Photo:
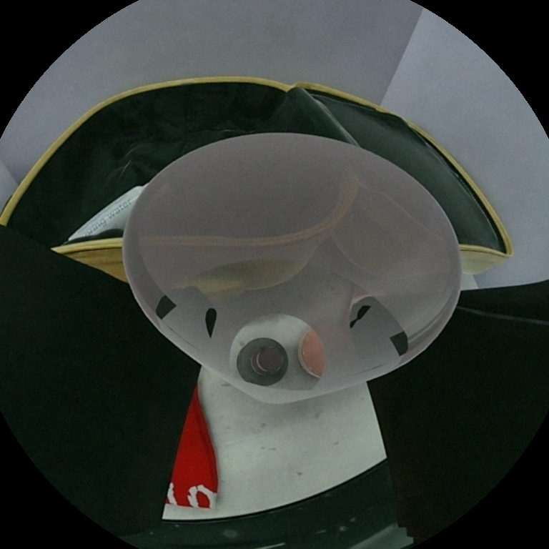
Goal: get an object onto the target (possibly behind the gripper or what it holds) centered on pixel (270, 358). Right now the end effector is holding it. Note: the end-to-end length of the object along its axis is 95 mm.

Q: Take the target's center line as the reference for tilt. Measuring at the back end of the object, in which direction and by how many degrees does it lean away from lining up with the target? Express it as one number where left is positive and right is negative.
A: +7°
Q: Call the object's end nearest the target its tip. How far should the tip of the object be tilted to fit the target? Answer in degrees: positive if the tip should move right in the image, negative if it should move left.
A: -7°
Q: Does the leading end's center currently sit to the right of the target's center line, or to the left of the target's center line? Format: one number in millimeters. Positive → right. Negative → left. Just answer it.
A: 0.2
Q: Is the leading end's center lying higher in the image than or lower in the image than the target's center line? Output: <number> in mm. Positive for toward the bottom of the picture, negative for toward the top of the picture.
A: 0.1
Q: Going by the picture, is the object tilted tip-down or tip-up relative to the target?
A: tip-down
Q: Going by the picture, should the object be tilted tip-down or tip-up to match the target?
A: tip-up
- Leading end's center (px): (277, 356)
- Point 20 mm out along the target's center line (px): (275, 356)
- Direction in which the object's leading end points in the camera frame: [-0.02, 0.58, 0.81]
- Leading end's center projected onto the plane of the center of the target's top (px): (271, 359)
